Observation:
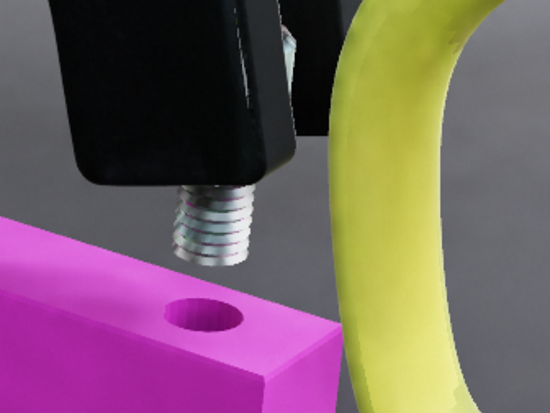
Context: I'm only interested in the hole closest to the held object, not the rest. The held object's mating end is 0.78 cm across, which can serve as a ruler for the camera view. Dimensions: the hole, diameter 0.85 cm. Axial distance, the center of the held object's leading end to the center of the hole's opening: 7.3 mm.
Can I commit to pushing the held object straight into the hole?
Yes. It's lined up and straight, so push it straight in.
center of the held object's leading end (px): [209, 249]
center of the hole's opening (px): [202, 314]
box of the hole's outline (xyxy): [161, 298, 243, 332]
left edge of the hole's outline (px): [161, 311]
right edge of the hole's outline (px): [243, 318]
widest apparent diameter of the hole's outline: 82 px
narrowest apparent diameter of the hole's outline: 34 px
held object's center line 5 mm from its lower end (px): [214, 205]
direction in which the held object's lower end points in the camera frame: [-0.12, 0.94, 0.32]
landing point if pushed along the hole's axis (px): [203, 314]
